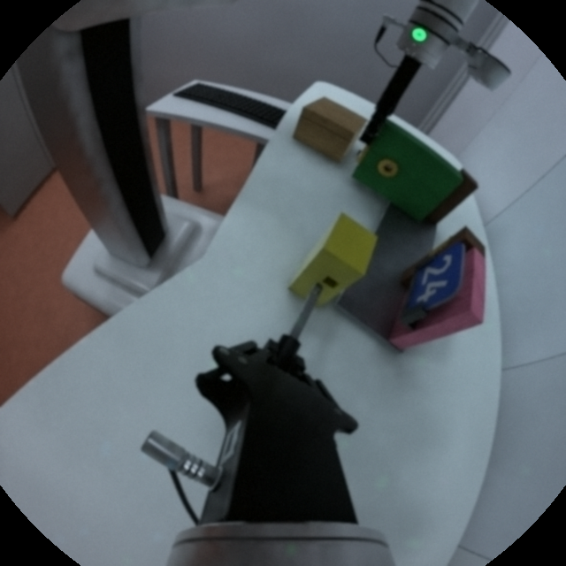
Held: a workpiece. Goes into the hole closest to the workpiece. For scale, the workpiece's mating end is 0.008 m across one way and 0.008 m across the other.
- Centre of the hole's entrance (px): (330, 282)
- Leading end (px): (319, 284)
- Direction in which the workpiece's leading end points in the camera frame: [0.45, -0.75, 0.48]
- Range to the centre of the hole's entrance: 21.9 cm
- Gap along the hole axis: 7 mm
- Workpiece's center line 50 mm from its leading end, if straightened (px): (294, 332)
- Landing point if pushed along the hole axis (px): (322, 278)
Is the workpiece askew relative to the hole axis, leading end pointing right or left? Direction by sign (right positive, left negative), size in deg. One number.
0
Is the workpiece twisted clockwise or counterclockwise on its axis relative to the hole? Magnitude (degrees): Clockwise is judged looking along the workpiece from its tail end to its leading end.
Can't tell exactly from this view: probably between 29 degrees clockwise and 21 degrees counterclockwise. A closer look or another angle would help.
